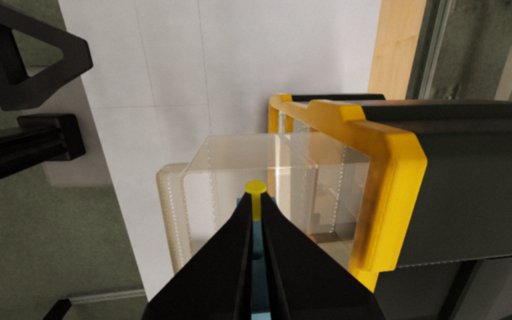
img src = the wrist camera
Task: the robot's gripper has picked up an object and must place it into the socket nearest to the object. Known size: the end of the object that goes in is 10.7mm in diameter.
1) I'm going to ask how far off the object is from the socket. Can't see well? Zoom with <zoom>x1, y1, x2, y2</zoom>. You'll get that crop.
<zoom>180, 160, 310, 290</zoom>
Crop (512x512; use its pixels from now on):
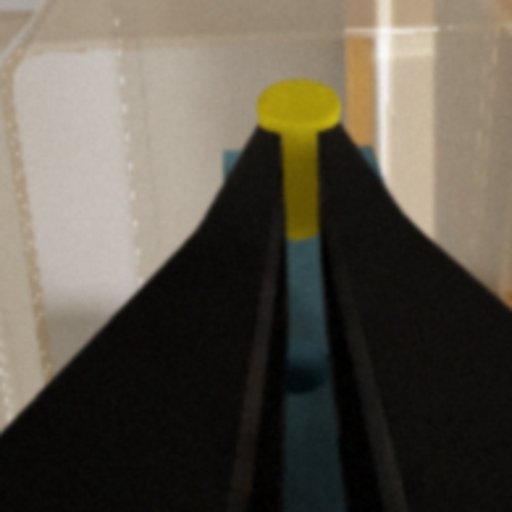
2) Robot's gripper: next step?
Tilt the object's back end 7.8° away from the camera, pivoting on its leading end. Then guide it straight in.
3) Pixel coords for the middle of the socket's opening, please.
(294,365)
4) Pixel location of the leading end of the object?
(297,231)
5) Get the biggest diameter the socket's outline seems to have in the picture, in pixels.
72 px
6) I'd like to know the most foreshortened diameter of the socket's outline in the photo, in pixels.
57 px
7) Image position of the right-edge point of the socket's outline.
(331,366)
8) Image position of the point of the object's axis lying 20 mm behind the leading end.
(298,124)
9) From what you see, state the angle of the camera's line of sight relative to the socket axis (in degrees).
45.3°
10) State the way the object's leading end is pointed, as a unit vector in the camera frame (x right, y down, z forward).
[-0.01, 0.88, 0.47]
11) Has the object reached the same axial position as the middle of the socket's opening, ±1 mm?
no
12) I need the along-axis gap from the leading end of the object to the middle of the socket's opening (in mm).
26 mm
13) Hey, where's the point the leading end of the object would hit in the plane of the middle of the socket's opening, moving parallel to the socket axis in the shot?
(294,362)
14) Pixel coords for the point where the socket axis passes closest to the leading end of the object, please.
(297,233)
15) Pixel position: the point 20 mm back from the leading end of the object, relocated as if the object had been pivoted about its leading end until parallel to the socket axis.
(300,114)
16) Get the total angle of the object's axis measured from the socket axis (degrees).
7.9°
